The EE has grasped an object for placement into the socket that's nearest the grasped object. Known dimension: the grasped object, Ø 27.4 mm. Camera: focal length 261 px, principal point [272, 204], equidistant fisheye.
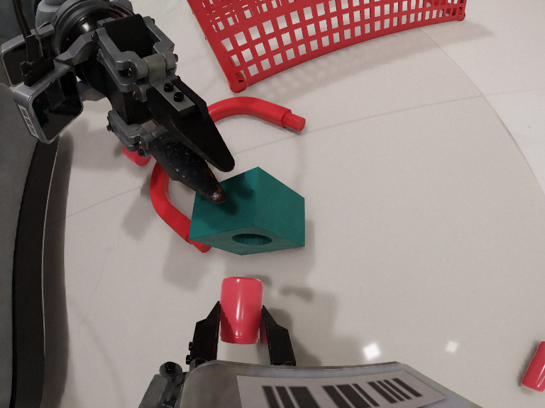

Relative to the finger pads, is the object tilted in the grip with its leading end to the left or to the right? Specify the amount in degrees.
1° left
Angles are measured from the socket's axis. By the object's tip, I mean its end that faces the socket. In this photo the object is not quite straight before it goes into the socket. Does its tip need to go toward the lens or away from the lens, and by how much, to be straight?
Away from the lens, 3°
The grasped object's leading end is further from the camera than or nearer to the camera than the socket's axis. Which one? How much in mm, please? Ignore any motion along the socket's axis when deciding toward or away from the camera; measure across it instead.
Can't tell exactly from this view: probably between 13.0 mm nearer and 1.0 mm nearer. A closer look or another angle would help.
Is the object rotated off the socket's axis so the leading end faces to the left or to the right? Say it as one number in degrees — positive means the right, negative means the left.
0
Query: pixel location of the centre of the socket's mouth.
[251, 239]
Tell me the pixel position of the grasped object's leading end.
[242, 278]
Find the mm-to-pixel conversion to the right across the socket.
1.4
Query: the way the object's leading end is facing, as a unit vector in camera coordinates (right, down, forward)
[0.05, -0.93, 0.36]
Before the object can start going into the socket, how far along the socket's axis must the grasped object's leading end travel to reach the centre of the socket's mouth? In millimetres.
28.5 mm
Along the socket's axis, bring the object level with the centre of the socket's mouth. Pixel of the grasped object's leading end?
[245, 237]
